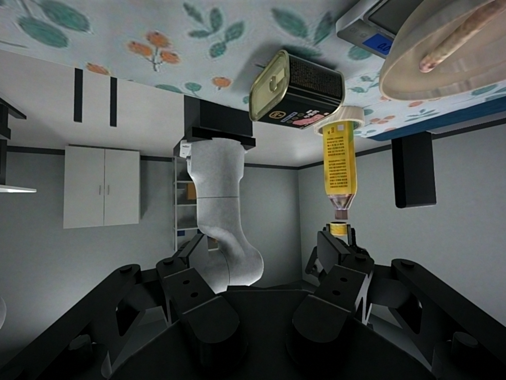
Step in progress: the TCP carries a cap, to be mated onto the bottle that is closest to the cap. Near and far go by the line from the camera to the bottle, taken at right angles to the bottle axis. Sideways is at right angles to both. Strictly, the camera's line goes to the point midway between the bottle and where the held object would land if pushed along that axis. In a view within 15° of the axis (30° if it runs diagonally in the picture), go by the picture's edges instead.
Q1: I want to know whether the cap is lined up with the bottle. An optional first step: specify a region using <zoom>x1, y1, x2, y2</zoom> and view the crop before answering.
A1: <zoom>290, 190, 390, 290</zoom>
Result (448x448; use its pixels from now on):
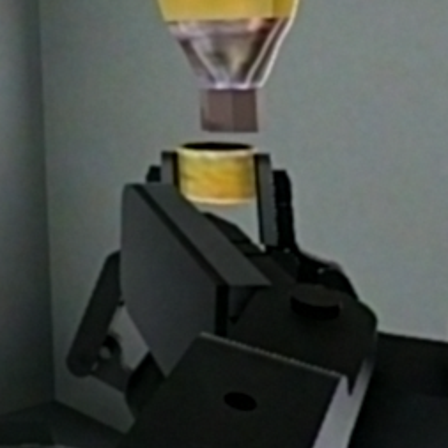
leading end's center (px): (215, 146)

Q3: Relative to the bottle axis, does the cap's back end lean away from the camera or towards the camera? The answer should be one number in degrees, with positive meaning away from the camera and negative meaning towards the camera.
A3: 1
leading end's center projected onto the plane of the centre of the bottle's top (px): (214, 130)
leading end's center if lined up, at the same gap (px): (234, 146)
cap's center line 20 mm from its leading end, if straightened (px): (217, 191)
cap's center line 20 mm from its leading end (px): (218, 191)
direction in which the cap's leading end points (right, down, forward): [-0.04, -1.00, 0.04]
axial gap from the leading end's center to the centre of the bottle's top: 7.1 mm
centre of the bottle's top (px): (233, 130)
